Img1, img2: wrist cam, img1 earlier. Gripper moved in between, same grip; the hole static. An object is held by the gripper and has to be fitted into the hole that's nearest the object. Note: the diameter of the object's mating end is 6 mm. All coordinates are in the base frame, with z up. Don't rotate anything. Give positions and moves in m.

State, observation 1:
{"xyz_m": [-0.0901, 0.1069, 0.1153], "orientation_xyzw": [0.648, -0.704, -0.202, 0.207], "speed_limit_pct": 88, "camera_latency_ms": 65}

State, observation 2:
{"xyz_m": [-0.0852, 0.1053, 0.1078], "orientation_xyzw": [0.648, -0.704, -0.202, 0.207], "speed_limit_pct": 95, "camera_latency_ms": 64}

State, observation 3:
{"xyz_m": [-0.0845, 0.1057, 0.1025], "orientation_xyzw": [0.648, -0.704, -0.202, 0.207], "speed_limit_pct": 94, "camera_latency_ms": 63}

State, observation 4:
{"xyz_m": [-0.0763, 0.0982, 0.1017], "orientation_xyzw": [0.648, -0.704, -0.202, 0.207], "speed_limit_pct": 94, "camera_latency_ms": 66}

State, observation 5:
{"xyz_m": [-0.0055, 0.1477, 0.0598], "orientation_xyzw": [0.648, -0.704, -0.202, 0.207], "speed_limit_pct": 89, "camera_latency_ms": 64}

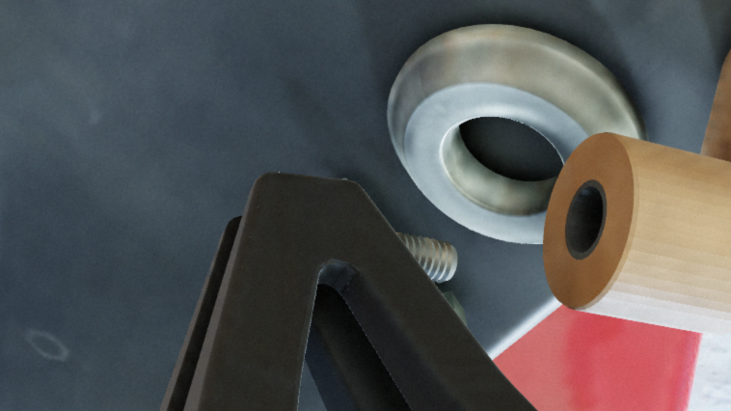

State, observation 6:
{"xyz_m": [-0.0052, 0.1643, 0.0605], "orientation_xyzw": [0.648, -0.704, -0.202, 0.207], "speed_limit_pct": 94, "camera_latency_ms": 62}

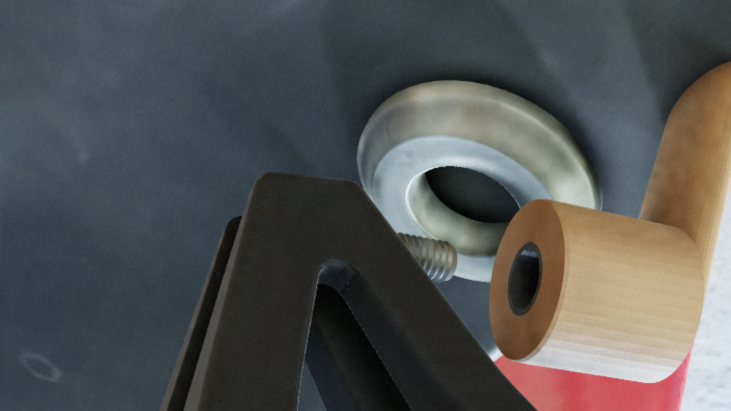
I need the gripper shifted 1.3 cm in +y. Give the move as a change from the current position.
[0.0000, 0.0130, 0.0000]

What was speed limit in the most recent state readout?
94%
